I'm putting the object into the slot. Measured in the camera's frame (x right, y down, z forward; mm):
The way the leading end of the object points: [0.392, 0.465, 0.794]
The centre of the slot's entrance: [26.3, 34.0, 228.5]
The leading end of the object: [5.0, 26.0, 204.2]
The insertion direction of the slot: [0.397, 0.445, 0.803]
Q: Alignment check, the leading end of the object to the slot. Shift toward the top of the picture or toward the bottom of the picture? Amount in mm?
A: Up, 4.8 mm

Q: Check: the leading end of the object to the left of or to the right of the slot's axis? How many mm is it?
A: Left, 9.6 mm

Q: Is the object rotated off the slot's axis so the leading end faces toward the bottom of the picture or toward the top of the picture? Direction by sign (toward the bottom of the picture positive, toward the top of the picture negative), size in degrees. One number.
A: 1
